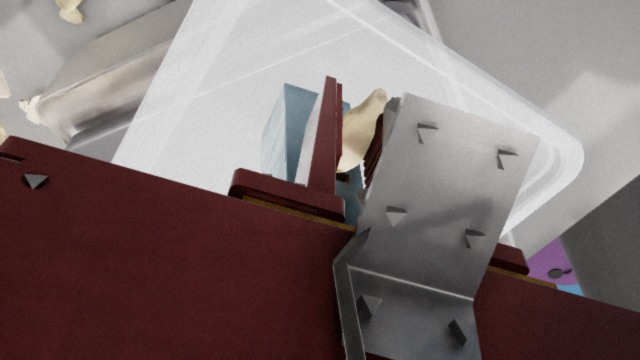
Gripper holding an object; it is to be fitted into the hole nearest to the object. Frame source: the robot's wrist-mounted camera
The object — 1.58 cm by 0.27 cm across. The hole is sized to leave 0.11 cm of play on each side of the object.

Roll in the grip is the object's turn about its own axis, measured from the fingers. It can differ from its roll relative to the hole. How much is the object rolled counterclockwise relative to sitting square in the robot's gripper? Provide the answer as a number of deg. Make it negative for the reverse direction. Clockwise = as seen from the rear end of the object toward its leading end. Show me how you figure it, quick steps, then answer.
Across its leading end, its midline runs from (324, 167) to (343, 172)
Square in the fingers, that would run from (324, 165) to (343, 173)
So it's rolled about 12° counterclockwise
So: 12

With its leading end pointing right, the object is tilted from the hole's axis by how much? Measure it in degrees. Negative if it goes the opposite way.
-1

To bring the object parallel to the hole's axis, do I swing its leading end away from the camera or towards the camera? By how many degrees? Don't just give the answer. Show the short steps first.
Leading end at (334, 169)
30 mm back along its center line: (375, 102)
If it were straight, that would be at (370, 106)
The difference has a component of 6.3 px away from the camera
At about 1.47 px/mm, that's 6.3 / 1.47 = 4.3 mm
Its rear end leans asin(4.3 / 30) = 8° that way, so its leading end points towards the camera
So: 8 deg away

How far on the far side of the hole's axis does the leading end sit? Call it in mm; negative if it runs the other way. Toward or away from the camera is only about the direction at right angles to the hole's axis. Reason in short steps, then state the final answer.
Leading end at (334, 169), hole at (326, 172)
Gap along the axis ≈ 1.6 mm
Pushed straight in, it lands at (332, 173)
Its miss has a component of 2.6 px away from the camera
Scale that way ≈ 1.66 px/mm
Offset = 2.6 / 1.66 = 1.6 mm
So: 1.6
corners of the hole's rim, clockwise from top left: (303, 162), (348, 174), (350, 183), (303, 171)
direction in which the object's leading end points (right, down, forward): [-0.45, 0.74, 0.50]
